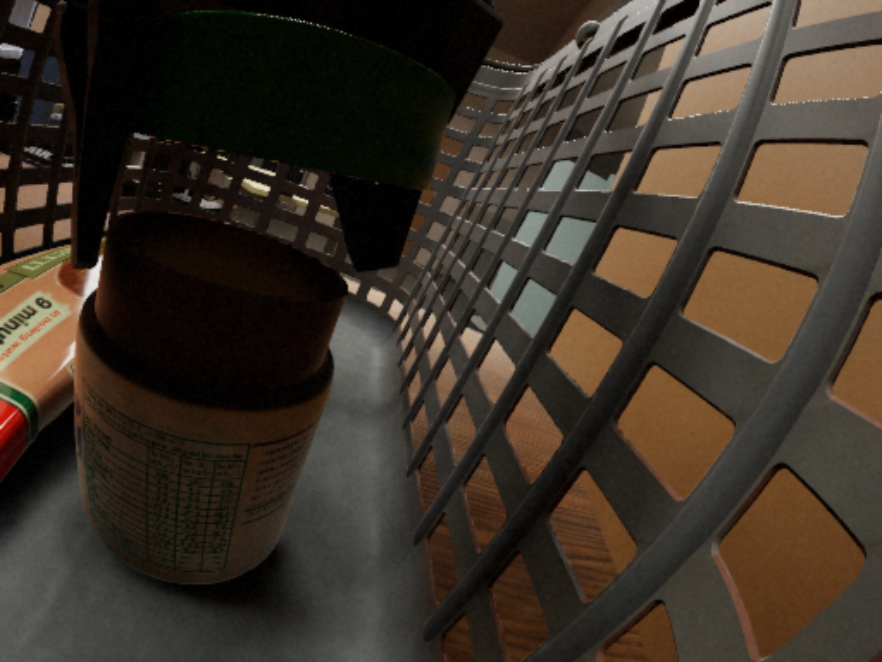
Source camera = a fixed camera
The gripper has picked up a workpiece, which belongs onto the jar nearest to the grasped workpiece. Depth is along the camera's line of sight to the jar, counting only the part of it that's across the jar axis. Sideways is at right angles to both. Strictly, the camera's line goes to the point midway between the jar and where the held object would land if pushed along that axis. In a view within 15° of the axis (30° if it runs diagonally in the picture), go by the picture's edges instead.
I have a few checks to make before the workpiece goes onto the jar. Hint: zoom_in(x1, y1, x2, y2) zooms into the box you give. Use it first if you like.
zoom_in(20, 10, 510, 500)
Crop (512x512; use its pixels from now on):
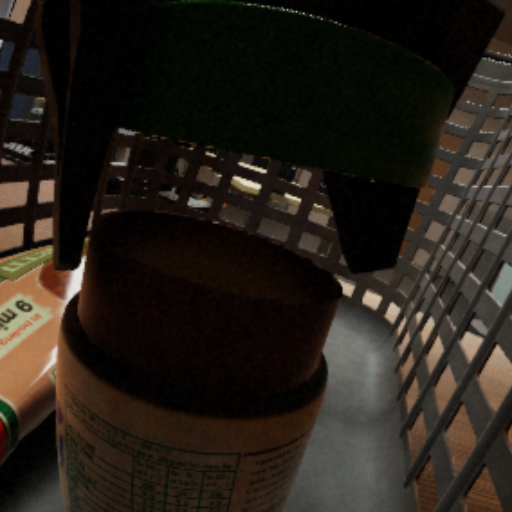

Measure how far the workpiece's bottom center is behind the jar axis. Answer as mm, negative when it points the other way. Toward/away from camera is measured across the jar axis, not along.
-5.8

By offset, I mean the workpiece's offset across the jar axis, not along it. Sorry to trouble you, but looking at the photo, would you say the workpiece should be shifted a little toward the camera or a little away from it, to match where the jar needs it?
away

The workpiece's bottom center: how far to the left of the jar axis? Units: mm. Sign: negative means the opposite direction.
-3.1

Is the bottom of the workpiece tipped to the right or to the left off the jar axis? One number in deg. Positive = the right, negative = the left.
+7.2

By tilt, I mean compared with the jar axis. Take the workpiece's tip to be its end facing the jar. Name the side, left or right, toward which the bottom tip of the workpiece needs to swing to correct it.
left

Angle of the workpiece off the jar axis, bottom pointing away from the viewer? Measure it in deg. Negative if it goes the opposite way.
+3.0

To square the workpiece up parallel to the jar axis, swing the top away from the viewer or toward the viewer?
Away

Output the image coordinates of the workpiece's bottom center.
(270, 147)

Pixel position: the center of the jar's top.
(220, 248)

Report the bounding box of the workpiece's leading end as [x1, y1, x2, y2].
[109, 122, 425, 189]

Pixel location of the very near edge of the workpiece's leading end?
(271, 160)

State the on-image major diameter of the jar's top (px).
261 px

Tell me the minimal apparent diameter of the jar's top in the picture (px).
68 px

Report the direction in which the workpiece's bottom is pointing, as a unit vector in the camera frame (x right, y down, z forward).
[-0.30, 0.89, 0.35]

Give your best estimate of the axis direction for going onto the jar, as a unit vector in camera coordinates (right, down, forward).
[-0.39, 0.89, 0.25]

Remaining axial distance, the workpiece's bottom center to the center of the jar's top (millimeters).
24.3 mm

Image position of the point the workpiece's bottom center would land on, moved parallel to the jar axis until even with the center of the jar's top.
(232, 258)

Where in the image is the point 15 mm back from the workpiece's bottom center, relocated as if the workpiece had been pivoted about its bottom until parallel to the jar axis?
(298, 79)
